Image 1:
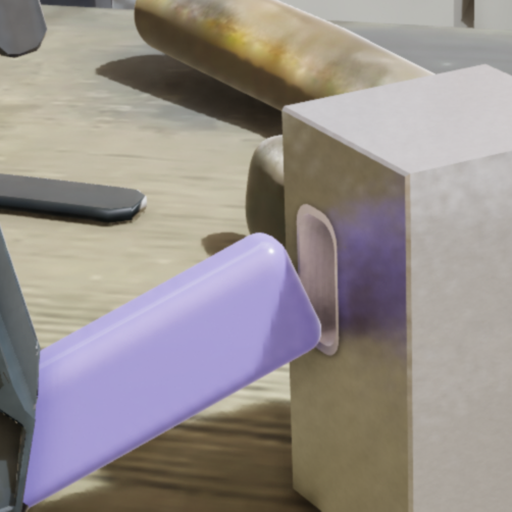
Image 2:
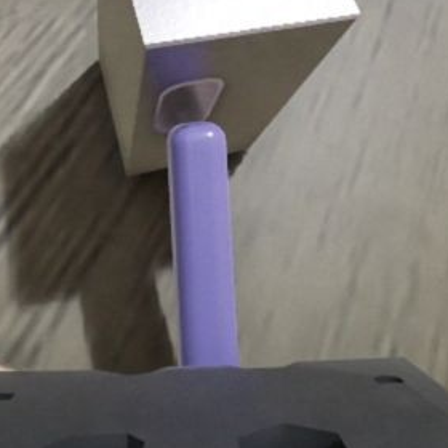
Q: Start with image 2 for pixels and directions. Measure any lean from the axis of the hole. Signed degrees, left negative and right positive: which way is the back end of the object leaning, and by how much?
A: -13°

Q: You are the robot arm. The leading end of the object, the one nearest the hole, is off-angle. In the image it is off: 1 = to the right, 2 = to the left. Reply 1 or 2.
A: 1

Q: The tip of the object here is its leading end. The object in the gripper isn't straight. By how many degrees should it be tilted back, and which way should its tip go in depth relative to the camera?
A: 19°, tip away from the camera

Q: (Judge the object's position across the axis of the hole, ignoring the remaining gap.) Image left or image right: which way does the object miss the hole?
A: Image right

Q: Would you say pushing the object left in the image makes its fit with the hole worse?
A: No

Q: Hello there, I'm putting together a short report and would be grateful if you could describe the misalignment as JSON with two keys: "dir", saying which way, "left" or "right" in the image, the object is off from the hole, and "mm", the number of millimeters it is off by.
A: {"dir": "right", "mm": 0.7}
